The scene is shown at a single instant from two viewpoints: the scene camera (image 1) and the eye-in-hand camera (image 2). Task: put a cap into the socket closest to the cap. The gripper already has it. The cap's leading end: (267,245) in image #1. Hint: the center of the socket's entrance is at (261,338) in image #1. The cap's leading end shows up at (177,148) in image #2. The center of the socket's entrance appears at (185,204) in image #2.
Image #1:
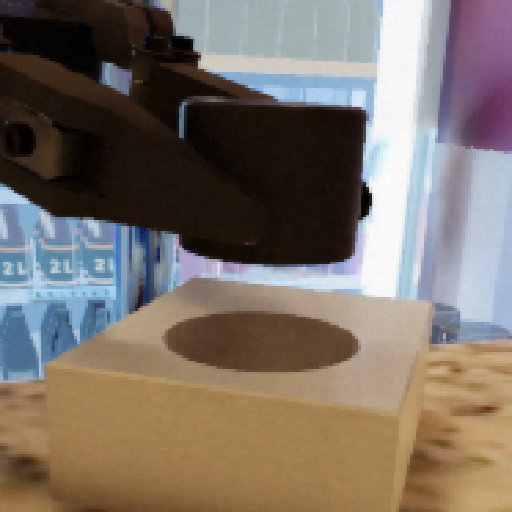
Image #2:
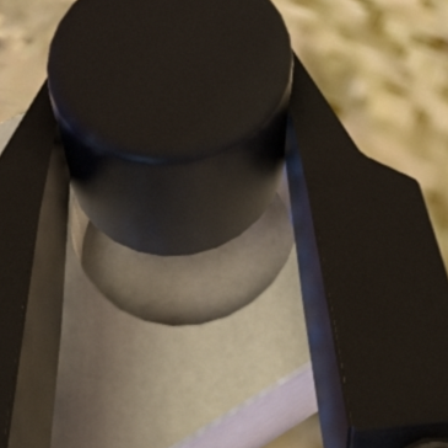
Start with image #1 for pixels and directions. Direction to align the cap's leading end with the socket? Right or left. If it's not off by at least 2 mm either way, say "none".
none
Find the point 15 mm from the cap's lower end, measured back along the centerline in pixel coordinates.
(271,158)
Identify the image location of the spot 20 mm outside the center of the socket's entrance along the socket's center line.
(266,228)
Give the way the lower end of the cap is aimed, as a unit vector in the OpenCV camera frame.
[-0.05, 0.94, 0.33]
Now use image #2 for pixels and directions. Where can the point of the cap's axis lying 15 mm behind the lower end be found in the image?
(173,88)
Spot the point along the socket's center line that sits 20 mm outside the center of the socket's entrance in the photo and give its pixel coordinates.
(180,137)
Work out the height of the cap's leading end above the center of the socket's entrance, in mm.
17.0
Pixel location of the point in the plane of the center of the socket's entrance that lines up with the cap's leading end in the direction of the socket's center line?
(182,205)
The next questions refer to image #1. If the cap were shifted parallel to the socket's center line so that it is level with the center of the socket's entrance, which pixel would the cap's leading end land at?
(263,337)
